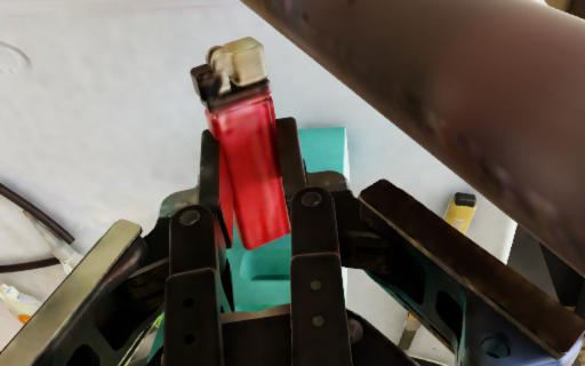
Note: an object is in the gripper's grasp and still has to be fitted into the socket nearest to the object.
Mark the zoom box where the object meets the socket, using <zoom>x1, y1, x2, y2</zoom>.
<zoom>70, 0, 410, 340</zoom>
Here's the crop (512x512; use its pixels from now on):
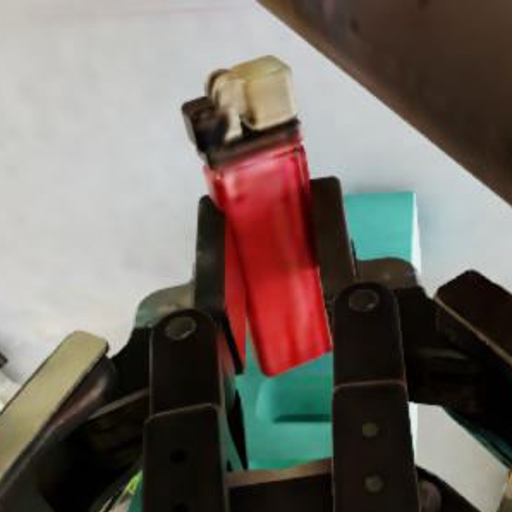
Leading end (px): [297, 358]
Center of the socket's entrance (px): [307, 398]
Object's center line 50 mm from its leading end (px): [254, 192]
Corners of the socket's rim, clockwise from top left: [262, 376], [361, 374], [356, 422], [251, 423]
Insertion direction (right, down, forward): [0.14, 0.76, 0.63]
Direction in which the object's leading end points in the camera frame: [0.16, 0.80, 0.58]
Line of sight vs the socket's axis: 42°
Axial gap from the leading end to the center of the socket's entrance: 11.5 mm
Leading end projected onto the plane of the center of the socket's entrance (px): [304, 387]
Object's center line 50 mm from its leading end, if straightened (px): [258, 199]
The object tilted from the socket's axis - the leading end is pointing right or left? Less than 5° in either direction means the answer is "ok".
ok
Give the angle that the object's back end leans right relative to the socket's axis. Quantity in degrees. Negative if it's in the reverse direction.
0
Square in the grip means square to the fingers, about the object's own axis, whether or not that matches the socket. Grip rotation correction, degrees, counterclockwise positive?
-21°
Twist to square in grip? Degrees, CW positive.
+21°
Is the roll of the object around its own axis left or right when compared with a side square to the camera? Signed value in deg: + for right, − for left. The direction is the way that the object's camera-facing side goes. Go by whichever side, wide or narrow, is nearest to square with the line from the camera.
14
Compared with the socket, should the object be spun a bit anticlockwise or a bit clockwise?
clockwise
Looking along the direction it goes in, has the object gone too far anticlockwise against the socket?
Yes
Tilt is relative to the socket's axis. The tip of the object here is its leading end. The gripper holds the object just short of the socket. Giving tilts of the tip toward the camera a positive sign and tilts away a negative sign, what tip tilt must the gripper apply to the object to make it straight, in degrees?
-4°
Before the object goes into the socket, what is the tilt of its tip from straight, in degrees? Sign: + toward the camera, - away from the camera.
+4°
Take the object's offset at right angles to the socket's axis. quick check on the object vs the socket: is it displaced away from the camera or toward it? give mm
away from the camera, 4.1 mm
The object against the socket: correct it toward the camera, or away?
toward the camera
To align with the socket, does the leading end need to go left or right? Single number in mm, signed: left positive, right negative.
-0.2
